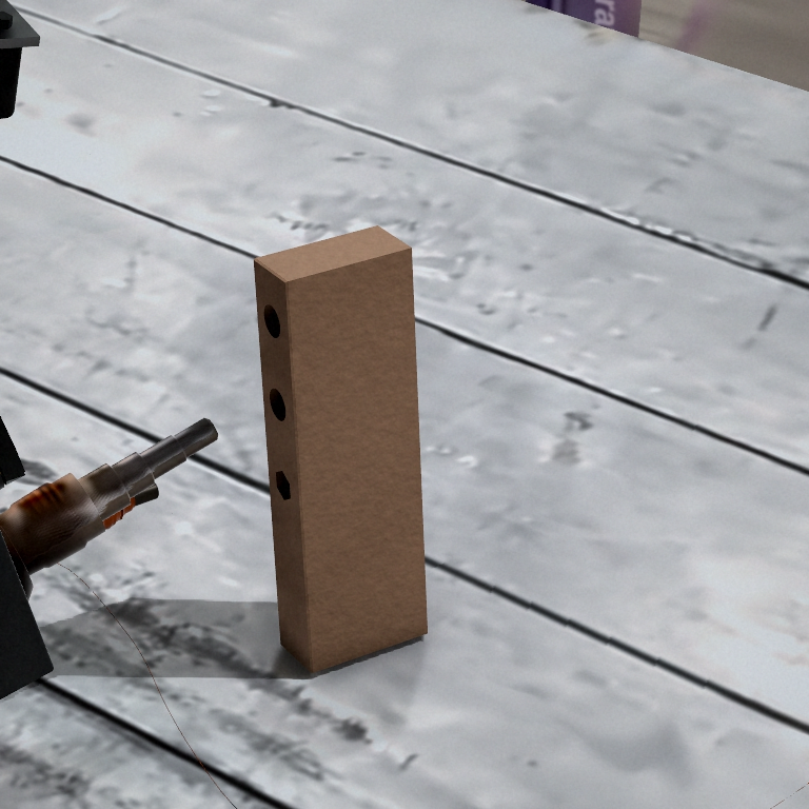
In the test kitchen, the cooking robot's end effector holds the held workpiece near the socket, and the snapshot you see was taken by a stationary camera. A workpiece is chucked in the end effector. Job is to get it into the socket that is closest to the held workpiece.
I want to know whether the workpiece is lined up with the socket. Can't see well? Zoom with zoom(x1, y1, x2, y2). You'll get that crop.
zoom(120, 300, 370, 550)
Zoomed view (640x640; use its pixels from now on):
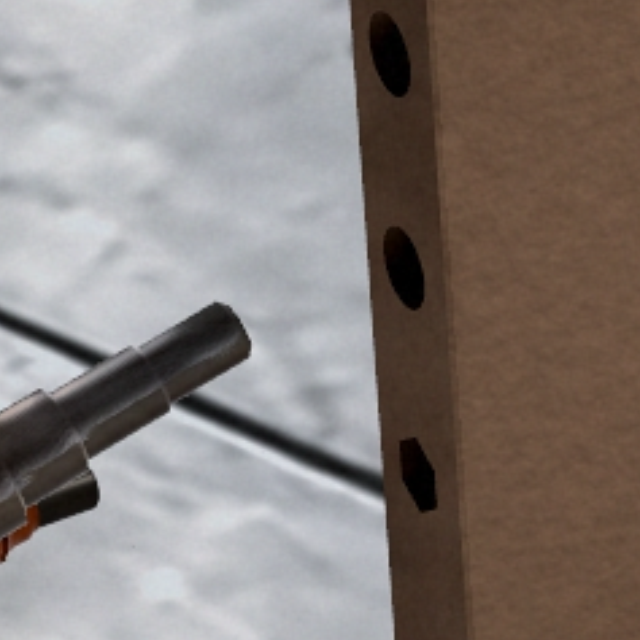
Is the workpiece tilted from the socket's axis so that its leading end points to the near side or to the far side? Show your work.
If it were straight, the workpiece would be seen about 68° from end-on
It's seen about 80° from end-on
Its back end leans 80 - 68 = 12° to the far side, so its leading end points to the near side
Final answer: Near side
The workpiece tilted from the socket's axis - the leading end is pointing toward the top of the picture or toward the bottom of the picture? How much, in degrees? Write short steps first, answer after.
Leading end at x=238, y=325
10 mm back along its center line: x=140, y=384
If it were straight, that would be at x=134, y=356
The difference has a component of 28.4 px toward the bottom of the picture
At about 11.6 px/mm, that's 28.4 / 11.6 = 2.4 mm
Its back end leans asin(2.4 / 10) = 14° that way, so its leading end points toward the top of the picture
Final answer: Up, 14°
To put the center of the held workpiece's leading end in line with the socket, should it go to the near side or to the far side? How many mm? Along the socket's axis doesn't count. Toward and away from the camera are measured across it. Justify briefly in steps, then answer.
Leading end at x=238, y=325, socket at x=404, y=267
Gap along the axis ≈ 14.4 mm
Pushed straight in, it lands at x=385, y=282
Its miss has a component of 21.5 px to the far side
Scale that way ≈ 4.49 px/mm
Offset = 21.5 / 4.49 = 4.8 mm
Final answer: Near side, 4.8 mm
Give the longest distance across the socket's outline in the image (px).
88 px
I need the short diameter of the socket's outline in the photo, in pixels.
34 px
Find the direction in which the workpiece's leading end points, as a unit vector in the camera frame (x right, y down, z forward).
[0.83, -0.50, 0.23]
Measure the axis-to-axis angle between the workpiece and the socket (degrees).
18°
